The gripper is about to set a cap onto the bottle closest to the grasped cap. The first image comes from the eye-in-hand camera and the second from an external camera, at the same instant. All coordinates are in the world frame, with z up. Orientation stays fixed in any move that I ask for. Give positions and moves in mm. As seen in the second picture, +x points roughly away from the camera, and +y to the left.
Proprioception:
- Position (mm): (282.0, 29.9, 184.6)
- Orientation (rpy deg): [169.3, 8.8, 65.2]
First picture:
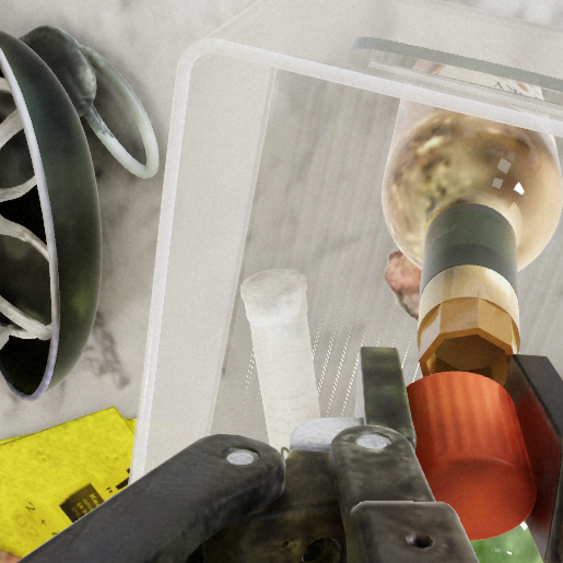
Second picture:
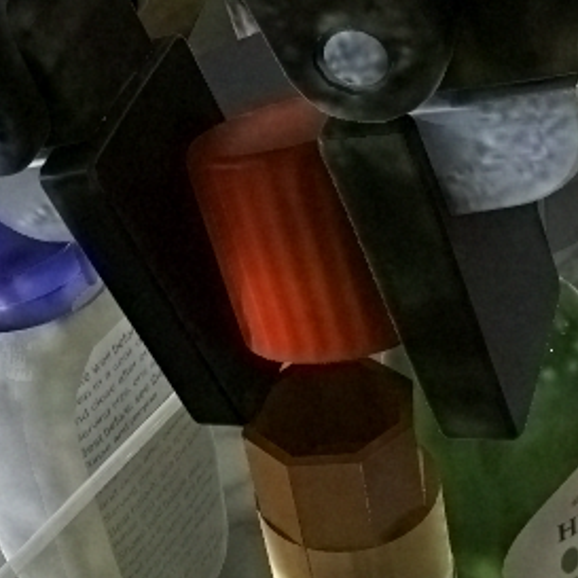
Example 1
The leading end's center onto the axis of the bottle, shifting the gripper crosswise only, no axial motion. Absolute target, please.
(279.0, 33.8, 184.6)
